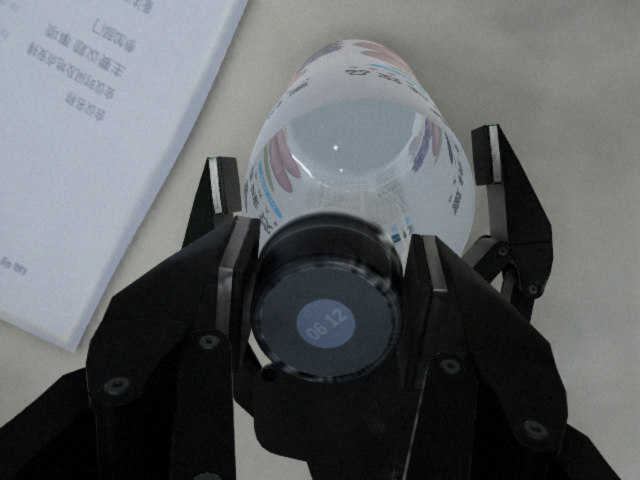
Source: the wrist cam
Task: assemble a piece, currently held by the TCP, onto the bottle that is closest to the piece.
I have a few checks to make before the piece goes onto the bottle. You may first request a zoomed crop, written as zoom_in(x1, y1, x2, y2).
zoom_in(160, 140, 500, 480)
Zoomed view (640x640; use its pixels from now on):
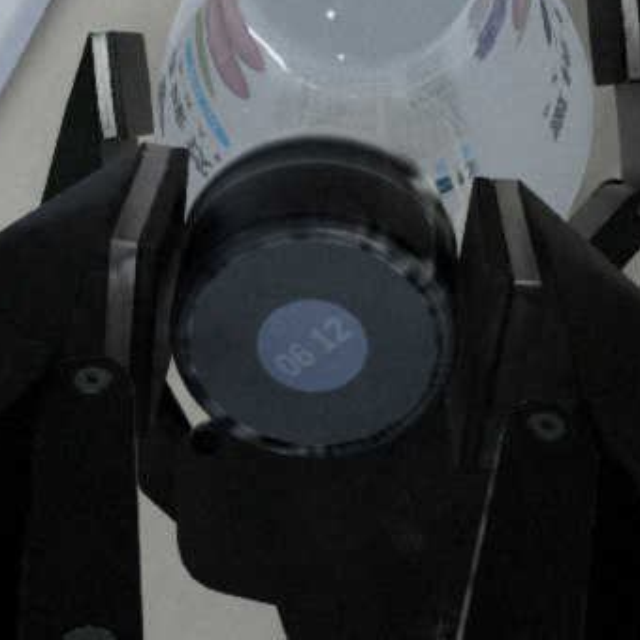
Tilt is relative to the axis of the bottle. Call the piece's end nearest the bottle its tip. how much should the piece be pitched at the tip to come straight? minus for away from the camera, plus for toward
-6°
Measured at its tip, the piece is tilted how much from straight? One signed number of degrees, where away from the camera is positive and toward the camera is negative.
-6°
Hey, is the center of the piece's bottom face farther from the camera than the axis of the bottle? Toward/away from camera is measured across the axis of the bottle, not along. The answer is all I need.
No
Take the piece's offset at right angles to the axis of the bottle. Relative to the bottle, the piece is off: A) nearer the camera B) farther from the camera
A
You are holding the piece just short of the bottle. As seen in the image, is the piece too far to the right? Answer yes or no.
No
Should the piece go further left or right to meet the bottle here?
right
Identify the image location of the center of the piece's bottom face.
x=319, y=249
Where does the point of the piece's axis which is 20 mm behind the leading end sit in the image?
x=312, y=346
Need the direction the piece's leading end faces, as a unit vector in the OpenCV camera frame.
[0.05, -0.46, 0.89]
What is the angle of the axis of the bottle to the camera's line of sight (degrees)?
24°
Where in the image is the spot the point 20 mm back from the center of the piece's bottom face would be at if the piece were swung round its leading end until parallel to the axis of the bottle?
x=314, y=329
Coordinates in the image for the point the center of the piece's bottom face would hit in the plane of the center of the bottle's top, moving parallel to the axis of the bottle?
x=320, y=234
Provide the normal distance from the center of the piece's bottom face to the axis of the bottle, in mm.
6.6 mm
